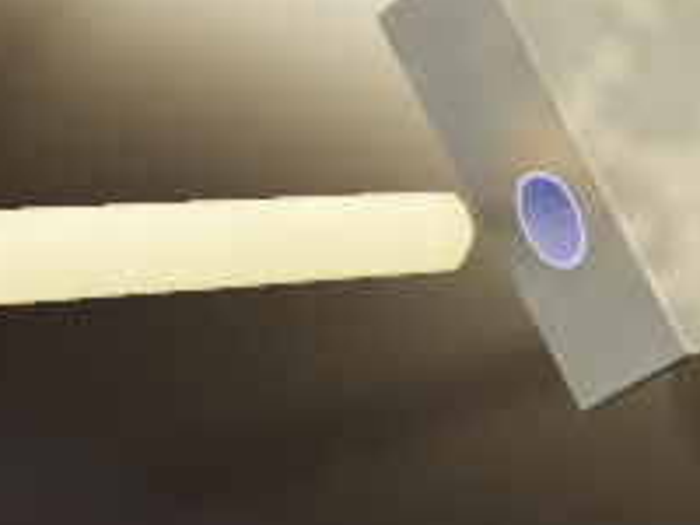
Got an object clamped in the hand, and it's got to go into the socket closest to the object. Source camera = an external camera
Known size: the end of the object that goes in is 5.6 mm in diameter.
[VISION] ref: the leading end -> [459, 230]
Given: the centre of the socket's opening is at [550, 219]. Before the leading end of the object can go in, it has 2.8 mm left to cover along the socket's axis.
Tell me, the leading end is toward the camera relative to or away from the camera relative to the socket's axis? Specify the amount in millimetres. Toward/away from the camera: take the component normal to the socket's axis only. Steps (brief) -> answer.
Leading end at [459, 230], socket at [550, 219]
Gap along the axis ≈ 2.8 mm
Pushed straight in, it lands at [489, 216]
Its miss has a component of 53.8 px away from the camera
Scale that way ≈ 8.23 px/mm
Offset = 53.8 / 8.23 = 6.5 mm
Answer: 6.5 mm away
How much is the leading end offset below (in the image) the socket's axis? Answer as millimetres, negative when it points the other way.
-2.0
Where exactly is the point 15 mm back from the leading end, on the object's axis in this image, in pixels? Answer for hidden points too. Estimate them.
[272, 241]
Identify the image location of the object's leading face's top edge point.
[451, 192]
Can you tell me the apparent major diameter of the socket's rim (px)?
92
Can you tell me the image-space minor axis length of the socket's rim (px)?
53
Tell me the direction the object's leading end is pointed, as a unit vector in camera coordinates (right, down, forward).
[0.78, -0.06, 0.62]
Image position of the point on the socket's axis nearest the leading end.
[519, 234]
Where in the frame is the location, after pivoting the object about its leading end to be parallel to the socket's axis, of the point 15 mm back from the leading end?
[286, 309]
